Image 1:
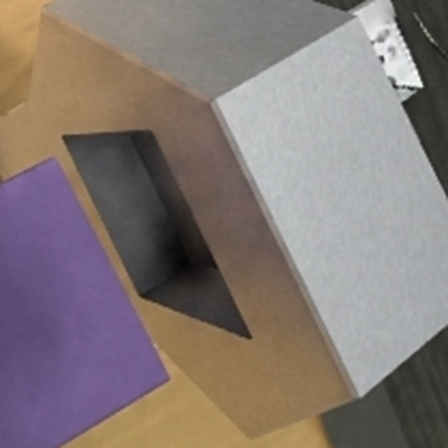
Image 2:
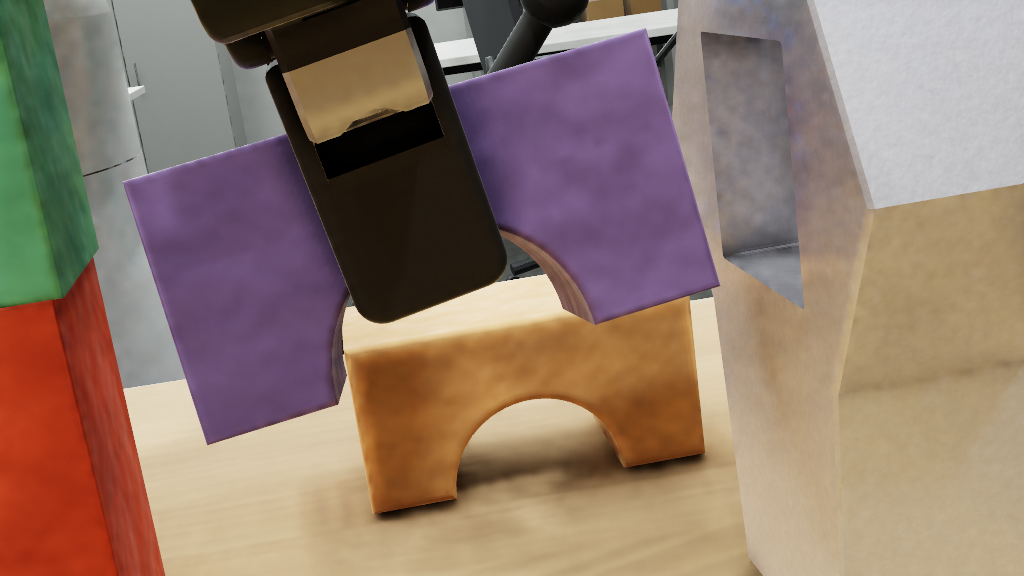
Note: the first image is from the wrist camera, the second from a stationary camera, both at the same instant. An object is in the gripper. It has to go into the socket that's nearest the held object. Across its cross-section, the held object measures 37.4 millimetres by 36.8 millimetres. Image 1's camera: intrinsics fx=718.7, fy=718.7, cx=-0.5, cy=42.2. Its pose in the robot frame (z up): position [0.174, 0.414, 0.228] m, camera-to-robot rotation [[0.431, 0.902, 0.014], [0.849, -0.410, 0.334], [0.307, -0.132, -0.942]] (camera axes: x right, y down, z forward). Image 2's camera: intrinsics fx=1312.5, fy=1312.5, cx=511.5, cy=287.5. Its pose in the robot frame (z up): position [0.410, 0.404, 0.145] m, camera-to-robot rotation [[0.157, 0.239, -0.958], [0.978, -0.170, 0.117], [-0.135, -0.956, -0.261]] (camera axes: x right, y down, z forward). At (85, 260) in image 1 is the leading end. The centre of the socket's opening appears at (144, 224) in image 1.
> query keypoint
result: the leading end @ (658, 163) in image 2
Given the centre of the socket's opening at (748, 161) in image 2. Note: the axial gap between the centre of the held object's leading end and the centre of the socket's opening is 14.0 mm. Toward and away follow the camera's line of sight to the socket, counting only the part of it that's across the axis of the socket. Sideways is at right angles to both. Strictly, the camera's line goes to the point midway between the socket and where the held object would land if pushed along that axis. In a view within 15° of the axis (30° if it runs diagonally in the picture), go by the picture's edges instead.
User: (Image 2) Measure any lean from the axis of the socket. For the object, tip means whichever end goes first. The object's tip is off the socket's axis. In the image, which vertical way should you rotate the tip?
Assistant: Down
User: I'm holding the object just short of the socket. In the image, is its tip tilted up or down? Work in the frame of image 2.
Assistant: Up
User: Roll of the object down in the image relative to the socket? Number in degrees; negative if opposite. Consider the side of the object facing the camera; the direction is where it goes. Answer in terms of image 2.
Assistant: -10.7
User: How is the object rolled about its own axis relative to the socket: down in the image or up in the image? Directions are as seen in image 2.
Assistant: Up
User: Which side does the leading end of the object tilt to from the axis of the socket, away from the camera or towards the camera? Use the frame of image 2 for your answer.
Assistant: Towards
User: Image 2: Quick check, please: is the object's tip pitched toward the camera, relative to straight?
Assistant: Yes
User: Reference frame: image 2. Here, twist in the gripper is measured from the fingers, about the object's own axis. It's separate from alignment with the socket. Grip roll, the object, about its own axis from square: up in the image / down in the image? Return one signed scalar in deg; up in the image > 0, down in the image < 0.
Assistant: 13.7
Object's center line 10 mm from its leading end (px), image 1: (35, 287)
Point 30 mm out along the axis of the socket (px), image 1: (7, 310)
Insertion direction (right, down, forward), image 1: [0.85, -0.41, 0.33]
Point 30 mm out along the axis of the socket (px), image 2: (558, 193)
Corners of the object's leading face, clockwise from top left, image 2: (604, 59), (647, 26), (722, 286), (667, 275)
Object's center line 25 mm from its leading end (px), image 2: (501, 210)
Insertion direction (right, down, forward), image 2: [0.98, -0.17, 0.12]
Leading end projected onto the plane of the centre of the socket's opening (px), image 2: (745, 149)
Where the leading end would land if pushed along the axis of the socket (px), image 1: (147, 221)
